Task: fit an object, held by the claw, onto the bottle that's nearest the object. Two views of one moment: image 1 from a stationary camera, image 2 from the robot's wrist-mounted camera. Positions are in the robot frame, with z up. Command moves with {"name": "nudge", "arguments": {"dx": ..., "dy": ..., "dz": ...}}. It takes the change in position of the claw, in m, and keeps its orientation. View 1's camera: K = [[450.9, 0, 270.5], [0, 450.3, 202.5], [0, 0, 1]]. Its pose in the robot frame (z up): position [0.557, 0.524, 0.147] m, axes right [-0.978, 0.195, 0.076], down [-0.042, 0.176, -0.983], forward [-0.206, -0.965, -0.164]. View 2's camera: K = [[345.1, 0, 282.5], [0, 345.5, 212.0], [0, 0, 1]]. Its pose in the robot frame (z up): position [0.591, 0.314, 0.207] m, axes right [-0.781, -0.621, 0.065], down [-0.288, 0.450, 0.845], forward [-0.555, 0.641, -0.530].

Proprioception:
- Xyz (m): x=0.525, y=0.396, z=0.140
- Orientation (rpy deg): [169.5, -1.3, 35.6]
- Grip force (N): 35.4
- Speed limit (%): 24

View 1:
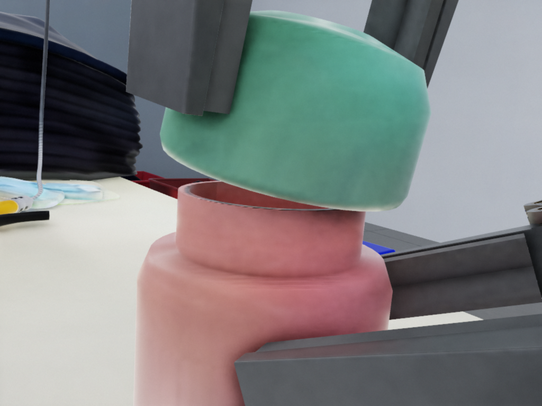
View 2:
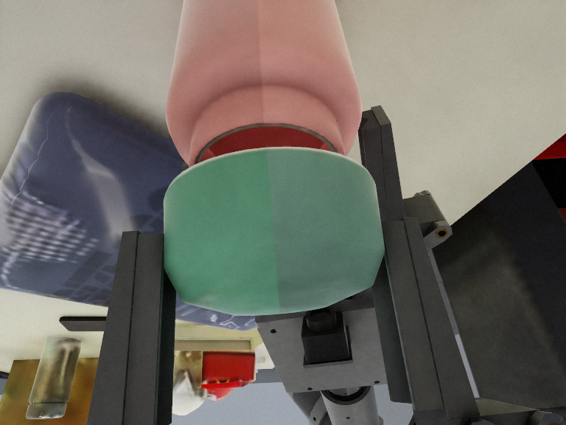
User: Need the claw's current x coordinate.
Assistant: 0.525 m
